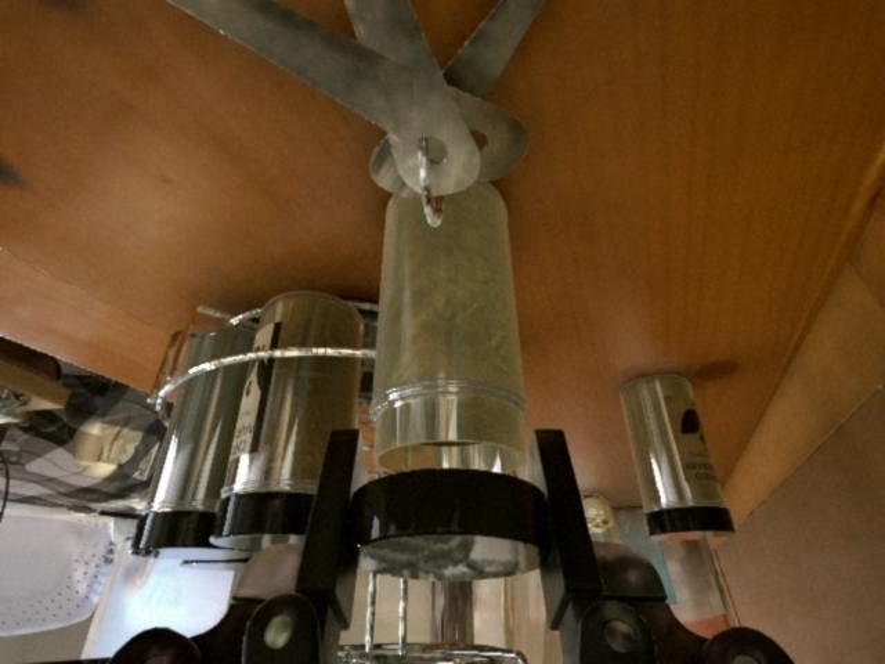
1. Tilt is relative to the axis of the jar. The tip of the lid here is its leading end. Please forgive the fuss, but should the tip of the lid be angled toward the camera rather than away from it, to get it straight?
Yes
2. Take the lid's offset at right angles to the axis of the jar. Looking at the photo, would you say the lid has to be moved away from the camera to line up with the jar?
Yes
